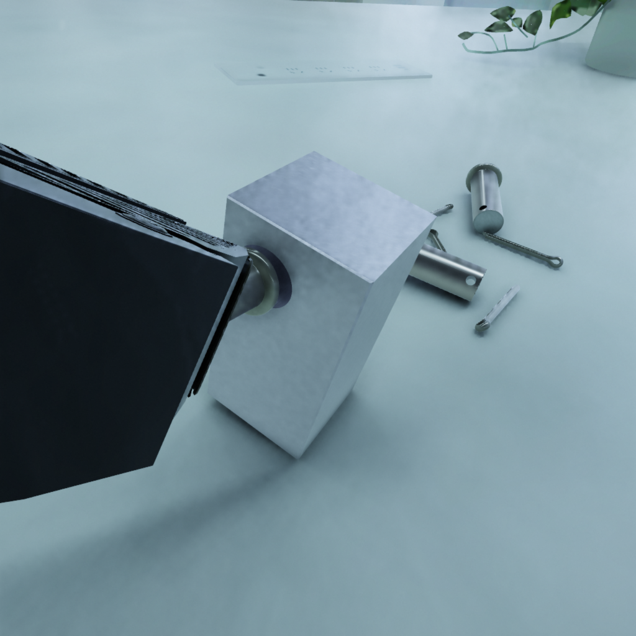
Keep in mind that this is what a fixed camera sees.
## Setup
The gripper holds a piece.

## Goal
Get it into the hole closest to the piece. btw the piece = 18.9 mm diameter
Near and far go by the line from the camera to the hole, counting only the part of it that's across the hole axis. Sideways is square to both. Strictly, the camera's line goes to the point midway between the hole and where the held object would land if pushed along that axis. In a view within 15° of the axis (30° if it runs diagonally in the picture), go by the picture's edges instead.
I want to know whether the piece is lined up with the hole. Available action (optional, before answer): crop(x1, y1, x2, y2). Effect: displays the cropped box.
crop(200, 200, 350, 350)
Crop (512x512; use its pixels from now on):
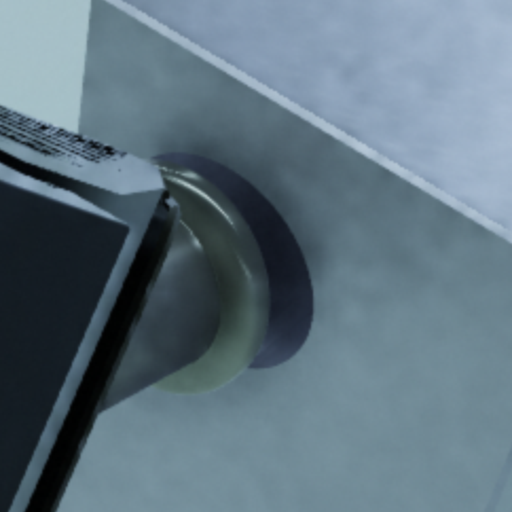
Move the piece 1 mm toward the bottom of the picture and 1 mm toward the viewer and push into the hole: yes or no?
No. That move goes the wrong way. Tilt the piece's back end 7.5° toward the bottom of the picture and 7.9° away from the viewer, pivoting on its leading end. Move the piece 1 mm toward the bottom of the picture and 1 mm away from the viewer. Then push it straight in.
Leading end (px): x=176, y=274
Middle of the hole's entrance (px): x=213, y=264
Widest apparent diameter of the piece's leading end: 241 px
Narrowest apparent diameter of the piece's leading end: 173 px
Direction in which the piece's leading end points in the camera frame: [0.52, -0.36, 0.78]
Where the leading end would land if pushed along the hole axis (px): x=213, y=246
